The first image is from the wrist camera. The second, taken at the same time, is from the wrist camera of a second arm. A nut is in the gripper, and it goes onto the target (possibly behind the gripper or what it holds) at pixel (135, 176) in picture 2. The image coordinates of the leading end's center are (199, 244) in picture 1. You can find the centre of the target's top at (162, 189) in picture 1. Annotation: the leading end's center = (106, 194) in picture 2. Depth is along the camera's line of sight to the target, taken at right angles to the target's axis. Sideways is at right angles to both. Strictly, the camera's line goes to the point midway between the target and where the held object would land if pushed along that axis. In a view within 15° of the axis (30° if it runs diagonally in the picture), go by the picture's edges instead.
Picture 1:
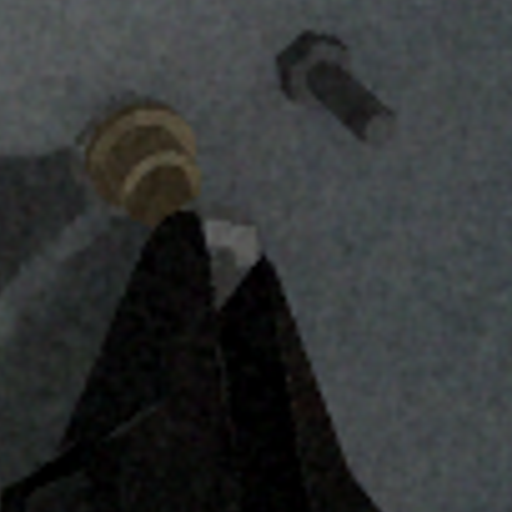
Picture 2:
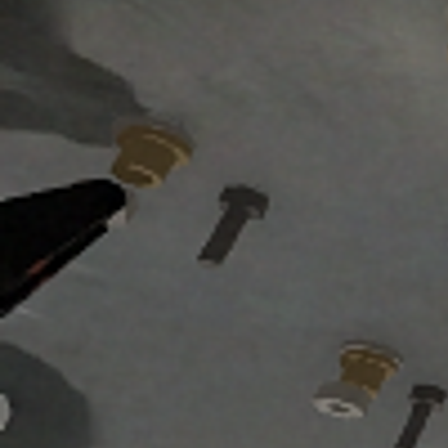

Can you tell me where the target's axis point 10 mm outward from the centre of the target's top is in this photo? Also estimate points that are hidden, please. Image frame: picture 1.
(192, 235)
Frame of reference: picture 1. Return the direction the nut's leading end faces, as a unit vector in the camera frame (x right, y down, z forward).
[-0.31, -0.41, 0.86]
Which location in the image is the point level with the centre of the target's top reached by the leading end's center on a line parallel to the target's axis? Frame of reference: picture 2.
(113, 183)
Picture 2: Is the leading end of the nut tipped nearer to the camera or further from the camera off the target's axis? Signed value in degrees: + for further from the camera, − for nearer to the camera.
4
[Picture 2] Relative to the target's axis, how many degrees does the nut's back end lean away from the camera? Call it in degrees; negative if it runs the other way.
-4
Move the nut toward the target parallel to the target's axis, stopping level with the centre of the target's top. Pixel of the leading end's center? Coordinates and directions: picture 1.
(191, 231)
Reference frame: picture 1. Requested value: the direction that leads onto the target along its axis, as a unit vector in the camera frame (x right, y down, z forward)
[-0.34, -0.46, 0.82]
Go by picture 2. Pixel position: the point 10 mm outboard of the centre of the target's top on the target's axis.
(111, 214)
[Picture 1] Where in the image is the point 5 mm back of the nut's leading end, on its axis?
(213, 265)
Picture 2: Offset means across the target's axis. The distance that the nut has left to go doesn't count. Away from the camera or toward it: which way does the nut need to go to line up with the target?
toward
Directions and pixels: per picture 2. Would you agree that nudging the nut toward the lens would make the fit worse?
No
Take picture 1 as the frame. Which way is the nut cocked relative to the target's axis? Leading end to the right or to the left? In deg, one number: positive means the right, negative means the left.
0
